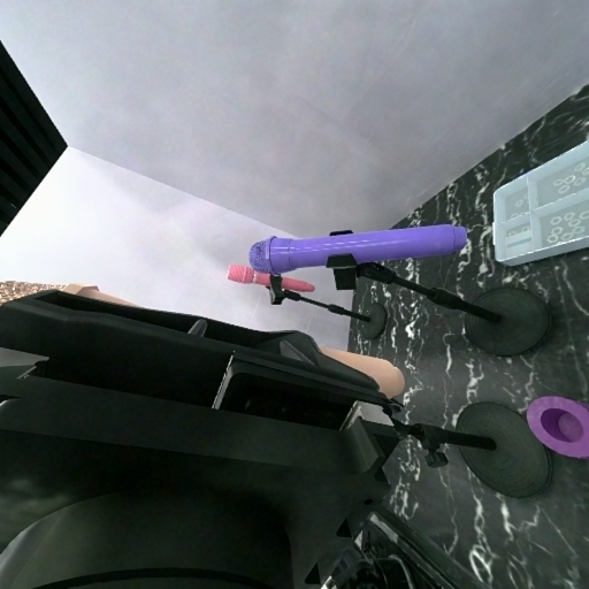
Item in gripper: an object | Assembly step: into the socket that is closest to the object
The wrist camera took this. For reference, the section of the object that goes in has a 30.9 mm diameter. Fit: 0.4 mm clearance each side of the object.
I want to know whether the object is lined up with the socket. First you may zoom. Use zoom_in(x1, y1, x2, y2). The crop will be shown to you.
zoom_in(269, 220, 589, 540)
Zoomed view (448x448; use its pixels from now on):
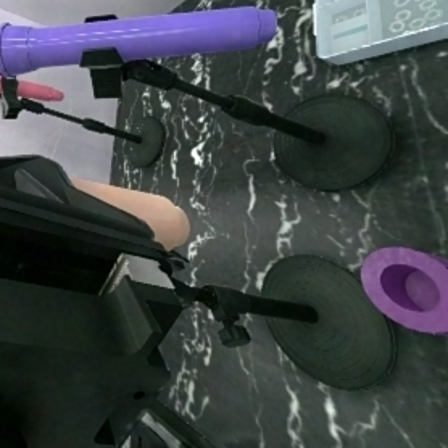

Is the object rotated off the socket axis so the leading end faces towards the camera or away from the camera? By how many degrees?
away, 6°

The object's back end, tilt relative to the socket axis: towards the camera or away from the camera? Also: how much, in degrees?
towards, 6°

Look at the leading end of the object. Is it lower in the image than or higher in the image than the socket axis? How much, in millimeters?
higher, 5 mm

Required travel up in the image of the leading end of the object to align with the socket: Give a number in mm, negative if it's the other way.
-5

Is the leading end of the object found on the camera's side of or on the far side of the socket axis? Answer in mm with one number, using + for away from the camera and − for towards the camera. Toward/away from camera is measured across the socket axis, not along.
0

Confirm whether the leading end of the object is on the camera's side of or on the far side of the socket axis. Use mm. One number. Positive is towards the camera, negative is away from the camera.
0
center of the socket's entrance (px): (408, 287)
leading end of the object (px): (174, 225)
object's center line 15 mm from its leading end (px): (154, 222)
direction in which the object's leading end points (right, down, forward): [0.89, 0.24, 0.38]
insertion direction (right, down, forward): [0.92, 0.29, 0.27]
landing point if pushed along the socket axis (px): (407, 280)
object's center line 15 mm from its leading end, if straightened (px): (152, 220)
